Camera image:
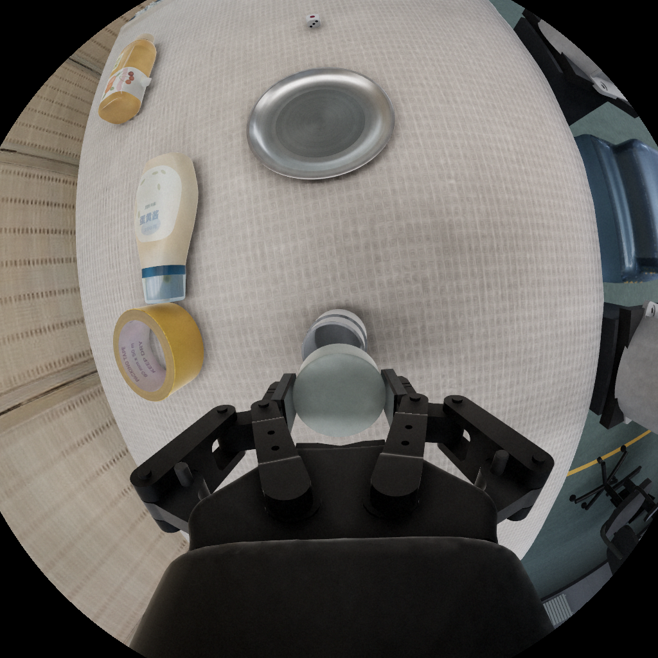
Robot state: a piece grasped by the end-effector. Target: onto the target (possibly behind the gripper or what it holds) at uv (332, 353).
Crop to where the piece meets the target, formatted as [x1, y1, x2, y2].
[270, 320, 430, 480]
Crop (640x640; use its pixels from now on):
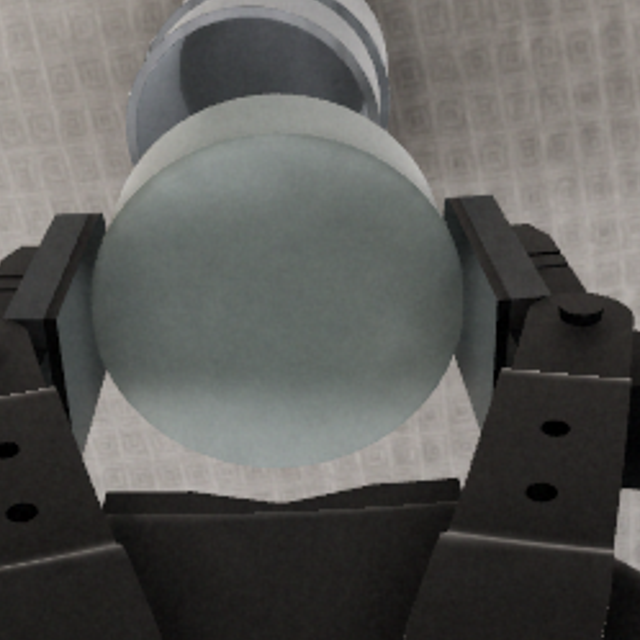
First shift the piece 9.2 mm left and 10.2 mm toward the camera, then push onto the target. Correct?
No. Tilt the piece's tail end 5.1 degrees left and 2.1 degrees away from the camera, pivoting on its leading end. Then make that move, and guide it straight on.
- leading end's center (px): (276, 253)
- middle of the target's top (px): (251, 133)
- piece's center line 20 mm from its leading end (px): (277, 310)
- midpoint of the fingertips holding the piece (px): (277, 275)
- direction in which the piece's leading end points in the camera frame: [0.03, -0.19, 0.98]
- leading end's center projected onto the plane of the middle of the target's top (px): (287, 200)
